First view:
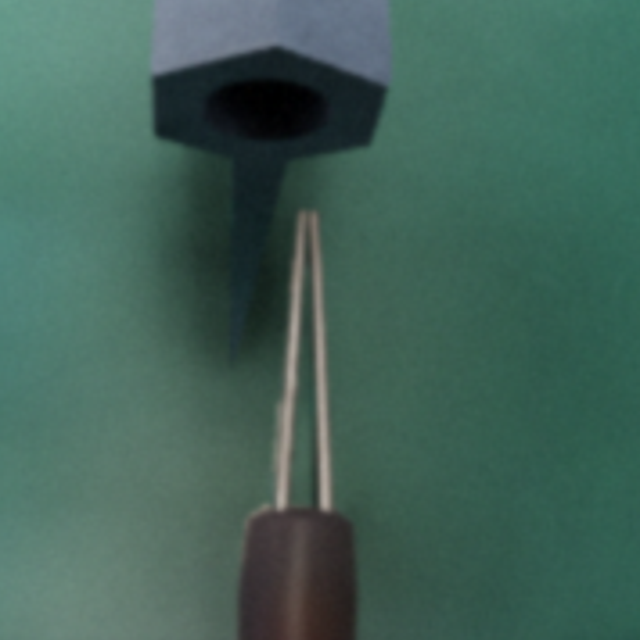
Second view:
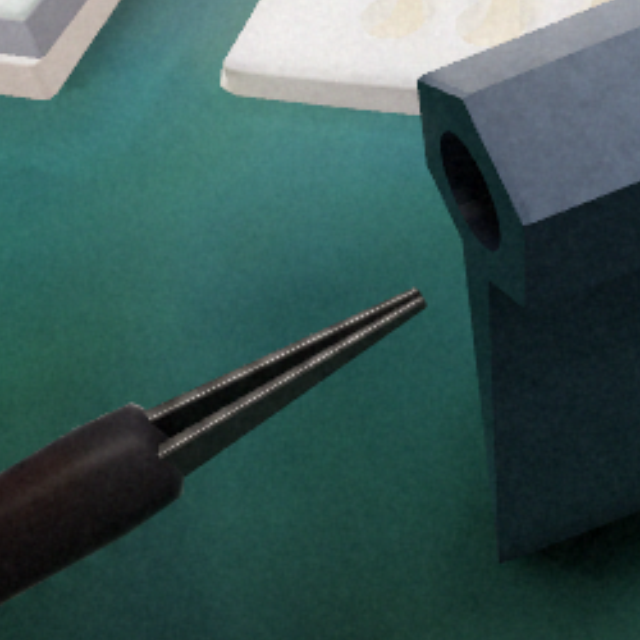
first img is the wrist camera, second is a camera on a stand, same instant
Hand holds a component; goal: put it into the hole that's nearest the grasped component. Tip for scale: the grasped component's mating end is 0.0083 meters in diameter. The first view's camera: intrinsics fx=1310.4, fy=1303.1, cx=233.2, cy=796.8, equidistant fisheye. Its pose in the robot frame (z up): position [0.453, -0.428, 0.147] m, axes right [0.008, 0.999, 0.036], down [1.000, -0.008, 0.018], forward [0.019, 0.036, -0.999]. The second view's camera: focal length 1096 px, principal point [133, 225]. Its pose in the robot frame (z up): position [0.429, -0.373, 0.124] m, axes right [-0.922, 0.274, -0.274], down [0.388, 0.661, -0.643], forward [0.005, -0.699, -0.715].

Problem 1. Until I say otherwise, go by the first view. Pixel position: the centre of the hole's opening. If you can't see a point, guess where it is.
[267, 111]
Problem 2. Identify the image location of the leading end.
[308, 210]
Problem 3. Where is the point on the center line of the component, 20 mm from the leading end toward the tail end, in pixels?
[301, 480]
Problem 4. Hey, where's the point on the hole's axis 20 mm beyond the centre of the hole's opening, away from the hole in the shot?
[262, 373]
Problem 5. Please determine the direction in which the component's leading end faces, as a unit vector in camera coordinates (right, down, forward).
[0.02, -0.96, -0.26]
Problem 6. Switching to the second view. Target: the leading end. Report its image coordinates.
[422, 296]
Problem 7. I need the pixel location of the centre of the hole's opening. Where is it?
[469, 191]
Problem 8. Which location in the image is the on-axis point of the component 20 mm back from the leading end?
[188, 430]
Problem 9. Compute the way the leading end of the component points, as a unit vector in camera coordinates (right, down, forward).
[0.83, -0.52, -0.20]
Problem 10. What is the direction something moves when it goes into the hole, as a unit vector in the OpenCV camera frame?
[0.93, -0.37, -0.03]
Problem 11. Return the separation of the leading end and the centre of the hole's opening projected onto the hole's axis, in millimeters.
6
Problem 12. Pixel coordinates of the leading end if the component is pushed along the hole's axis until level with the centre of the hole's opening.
[494, 267]
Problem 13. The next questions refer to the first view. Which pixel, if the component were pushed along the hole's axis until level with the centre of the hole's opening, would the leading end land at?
[308, 145]
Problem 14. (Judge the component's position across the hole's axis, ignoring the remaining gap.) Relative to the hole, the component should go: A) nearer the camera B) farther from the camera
A
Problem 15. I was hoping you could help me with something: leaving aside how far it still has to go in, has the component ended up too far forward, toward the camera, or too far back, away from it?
back
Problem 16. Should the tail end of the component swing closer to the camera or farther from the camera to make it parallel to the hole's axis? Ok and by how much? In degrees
14° closer
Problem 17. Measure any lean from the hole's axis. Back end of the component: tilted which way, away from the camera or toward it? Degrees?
Away from the camera, 14°
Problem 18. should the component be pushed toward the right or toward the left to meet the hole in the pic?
toward the left
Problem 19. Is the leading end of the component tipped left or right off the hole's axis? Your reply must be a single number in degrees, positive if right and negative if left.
1
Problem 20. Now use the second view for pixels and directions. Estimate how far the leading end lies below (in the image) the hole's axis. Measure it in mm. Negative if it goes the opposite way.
6
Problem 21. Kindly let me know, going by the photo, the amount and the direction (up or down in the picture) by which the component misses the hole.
Down, 6 mm
